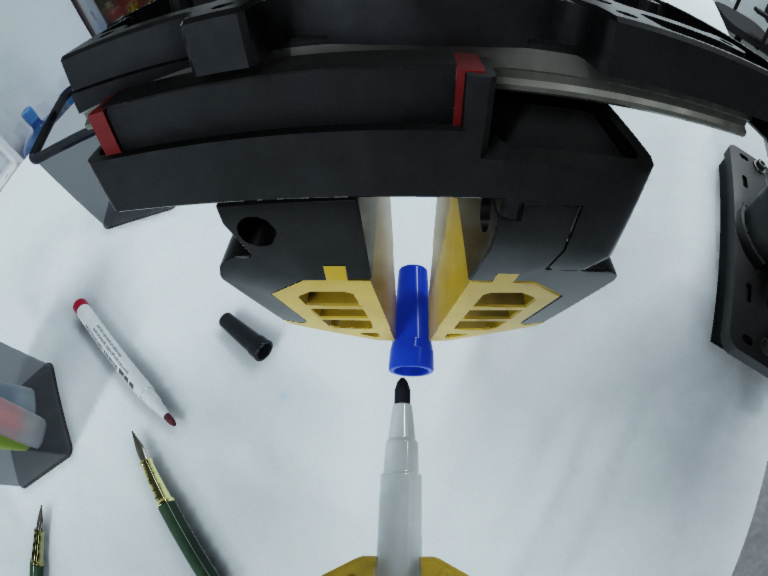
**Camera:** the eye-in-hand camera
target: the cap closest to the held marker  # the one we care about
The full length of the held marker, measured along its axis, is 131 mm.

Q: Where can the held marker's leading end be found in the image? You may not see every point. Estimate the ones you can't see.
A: (402, 378)

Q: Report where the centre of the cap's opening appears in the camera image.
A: (411, 371)

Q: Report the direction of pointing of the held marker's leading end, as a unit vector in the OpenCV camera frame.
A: [0.03, -0.82, 0.57]

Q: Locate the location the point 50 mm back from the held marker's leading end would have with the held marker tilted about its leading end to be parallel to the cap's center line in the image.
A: (395, 546)

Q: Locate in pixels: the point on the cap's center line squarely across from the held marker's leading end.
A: (410, 380)

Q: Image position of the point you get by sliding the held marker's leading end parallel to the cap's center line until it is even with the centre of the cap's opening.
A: (402, 369)

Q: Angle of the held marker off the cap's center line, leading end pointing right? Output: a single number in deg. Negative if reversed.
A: -1

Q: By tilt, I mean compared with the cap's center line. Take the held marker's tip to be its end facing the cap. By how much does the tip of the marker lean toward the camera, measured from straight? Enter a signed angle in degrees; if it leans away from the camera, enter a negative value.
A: -9°

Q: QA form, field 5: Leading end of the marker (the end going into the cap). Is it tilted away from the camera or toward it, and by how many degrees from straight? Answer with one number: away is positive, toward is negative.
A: 9°

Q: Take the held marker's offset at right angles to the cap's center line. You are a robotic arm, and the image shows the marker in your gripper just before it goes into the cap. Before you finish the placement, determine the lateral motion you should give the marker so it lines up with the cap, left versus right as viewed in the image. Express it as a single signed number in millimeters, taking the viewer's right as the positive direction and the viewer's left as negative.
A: +3 mm

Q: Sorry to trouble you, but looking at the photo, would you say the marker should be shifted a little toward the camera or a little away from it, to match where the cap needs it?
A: away

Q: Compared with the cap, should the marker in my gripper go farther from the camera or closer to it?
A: It should go farther from the camera.

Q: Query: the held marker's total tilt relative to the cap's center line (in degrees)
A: 9°

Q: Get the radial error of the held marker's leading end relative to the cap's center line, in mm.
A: 3 mm
